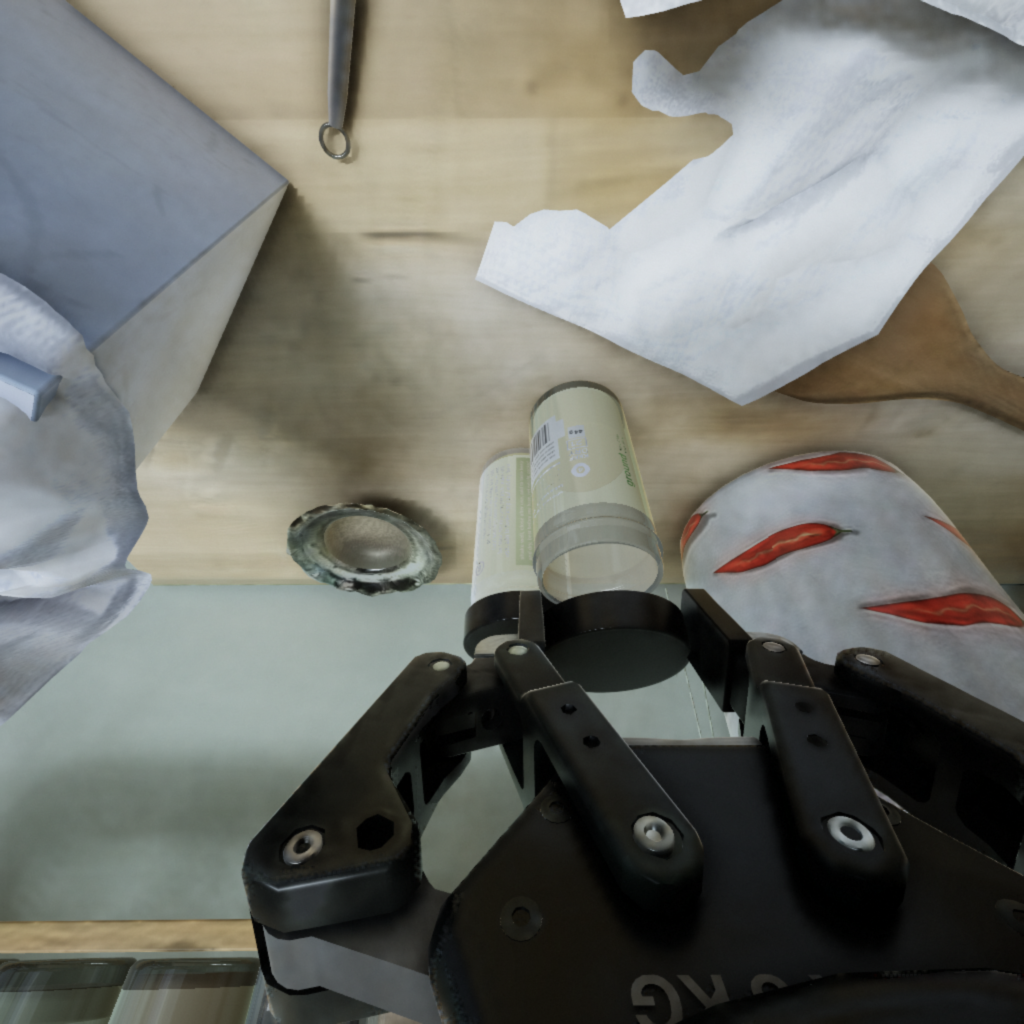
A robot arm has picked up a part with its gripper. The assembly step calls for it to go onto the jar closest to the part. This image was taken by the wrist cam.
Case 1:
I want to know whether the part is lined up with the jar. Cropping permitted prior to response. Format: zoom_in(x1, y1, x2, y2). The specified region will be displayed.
zoom_in(490, 480, 730, 720)
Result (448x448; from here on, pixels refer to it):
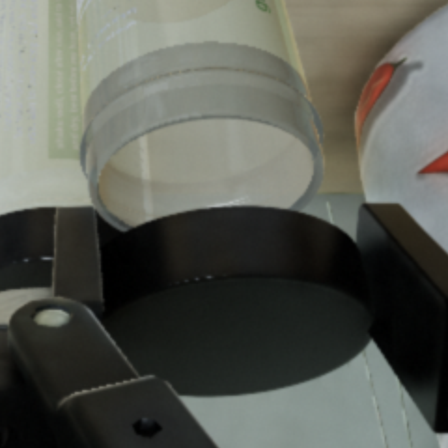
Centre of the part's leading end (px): (218, 279)
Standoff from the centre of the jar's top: 18.3 mm
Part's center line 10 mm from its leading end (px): (226, 329)
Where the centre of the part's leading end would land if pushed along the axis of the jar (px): (206, 196)
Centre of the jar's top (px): (205, 186)
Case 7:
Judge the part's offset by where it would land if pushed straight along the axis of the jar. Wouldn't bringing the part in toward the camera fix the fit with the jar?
Yes
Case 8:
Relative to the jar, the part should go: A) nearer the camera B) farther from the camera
A
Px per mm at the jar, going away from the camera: 2.8
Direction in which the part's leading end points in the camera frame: [-0.01, -0.75, 0.66]
